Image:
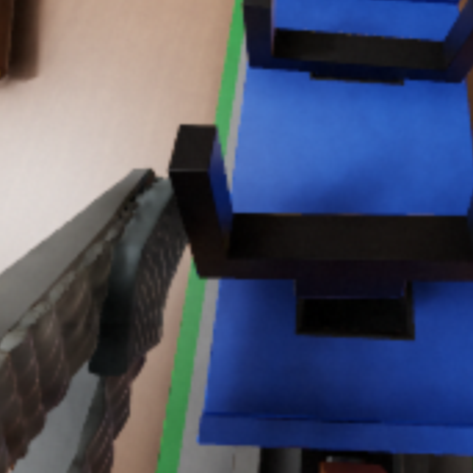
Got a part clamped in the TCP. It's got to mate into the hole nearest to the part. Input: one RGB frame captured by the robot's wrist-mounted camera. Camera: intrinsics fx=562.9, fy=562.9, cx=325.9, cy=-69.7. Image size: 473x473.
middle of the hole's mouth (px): [355, 301]
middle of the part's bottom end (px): [347, 279]
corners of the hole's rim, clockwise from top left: [303, 271], [407, 276], [409, 333], [300, 328]
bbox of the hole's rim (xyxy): [300, 271, 409, 333]
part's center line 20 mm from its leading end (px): [350, 226]
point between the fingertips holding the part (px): [352, 208]
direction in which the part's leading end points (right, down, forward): [0.00, 0.81, 0.58]
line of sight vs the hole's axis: 7°

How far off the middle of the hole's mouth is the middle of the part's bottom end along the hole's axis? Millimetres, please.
Hard to tell from nearly end-on: about 1 to 16 mm. A look from the side would help.
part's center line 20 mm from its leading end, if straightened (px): [360, 271]
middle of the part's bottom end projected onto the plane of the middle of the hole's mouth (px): [342, 282]

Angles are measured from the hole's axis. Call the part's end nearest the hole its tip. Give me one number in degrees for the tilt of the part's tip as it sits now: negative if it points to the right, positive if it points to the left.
-4°

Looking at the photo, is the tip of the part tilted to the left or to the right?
To the right.

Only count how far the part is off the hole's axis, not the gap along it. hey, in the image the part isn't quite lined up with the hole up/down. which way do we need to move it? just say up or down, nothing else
down

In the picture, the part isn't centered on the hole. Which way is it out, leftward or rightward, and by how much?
Leftward, 3 mm

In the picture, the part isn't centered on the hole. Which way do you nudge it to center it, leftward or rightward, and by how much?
Rightward, 3 mm

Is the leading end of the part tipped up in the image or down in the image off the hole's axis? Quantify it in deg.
20° down

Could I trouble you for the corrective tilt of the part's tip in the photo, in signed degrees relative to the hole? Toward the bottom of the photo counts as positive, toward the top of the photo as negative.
-20°

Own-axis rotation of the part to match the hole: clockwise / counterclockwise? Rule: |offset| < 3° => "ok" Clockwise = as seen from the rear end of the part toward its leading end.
ok
